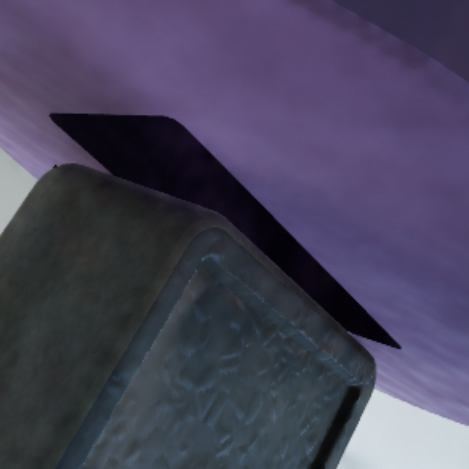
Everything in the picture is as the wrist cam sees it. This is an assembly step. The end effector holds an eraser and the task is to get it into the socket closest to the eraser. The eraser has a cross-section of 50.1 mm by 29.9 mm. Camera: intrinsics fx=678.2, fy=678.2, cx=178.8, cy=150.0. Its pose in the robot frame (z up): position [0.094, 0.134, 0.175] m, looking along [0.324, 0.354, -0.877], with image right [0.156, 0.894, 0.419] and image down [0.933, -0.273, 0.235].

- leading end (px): [230, 261]
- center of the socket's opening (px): [225, 232]
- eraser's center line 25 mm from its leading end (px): [135, 427]
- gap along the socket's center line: 2.4 mm
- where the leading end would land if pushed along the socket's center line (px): [239, 246]
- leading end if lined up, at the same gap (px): [216, 247]

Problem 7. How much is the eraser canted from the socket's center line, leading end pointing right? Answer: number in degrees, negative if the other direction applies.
-1

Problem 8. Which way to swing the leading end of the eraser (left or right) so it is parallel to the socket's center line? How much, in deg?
right, 1°

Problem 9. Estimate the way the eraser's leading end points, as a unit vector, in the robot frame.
[-0.60, 0.77, -0.20]

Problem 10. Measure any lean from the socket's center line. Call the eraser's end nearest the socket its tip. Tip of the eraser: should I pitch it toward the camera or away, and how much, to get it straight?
Away, 4°

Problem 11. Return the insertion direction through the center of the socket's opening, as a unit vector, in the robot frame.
[-0.55, 0.79, -0.25]

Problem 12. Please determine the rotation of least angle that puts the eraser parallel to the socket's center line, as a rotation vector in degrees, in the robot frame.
[-2, -2, -3]

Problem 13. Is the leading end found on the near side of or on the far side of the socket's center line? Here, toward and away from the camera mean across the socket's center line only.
far side

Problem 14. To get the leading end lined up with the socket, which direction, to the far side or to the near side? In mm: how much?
near side, 2.5 mm

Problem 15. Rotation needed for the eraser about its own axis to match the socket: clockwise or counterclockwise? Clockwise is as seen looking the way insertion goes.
counterclockwise
